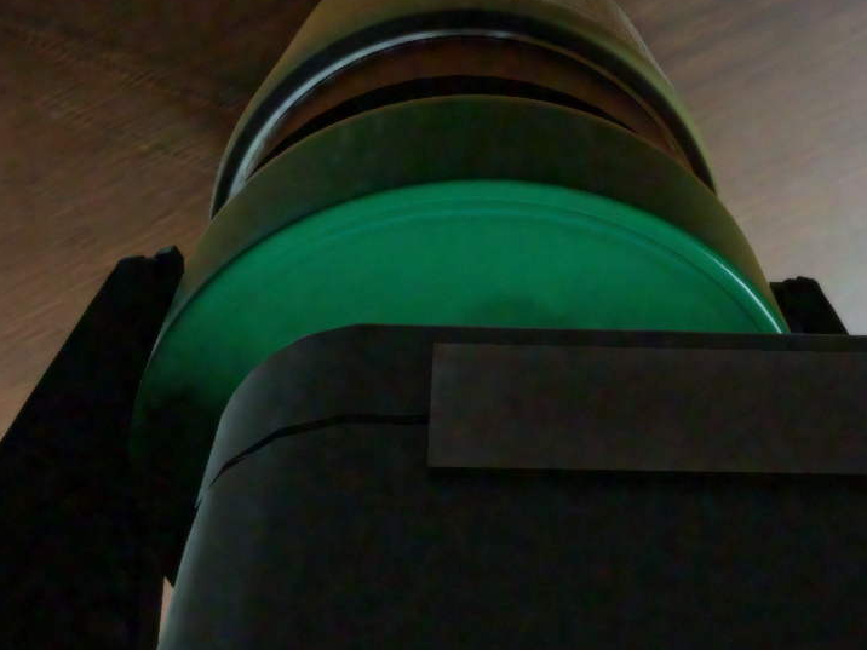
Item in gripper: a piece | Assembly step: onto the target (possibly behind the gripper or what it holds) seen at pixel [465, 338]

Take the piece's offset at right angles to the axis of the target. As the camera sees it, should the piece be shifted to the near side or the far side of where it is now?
the near side

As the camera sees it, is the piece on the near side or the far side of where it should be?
the far side

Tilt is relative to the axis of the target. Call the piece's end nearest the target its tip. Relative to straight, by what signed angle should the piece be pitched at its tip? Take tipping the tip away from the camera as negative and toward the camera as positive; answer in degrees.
-6°

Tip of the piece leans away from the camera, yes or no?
No

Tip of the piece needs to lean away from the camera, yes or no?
Yes

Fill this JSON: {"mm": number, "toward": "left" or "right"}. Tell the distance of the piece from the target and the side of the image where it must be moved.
{"mm": 0.9, "toward": "left"}

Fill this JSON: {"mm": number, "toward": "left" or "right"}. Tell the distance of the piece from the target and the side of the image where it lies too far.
{"mm": 0.9, "toward": "right"}
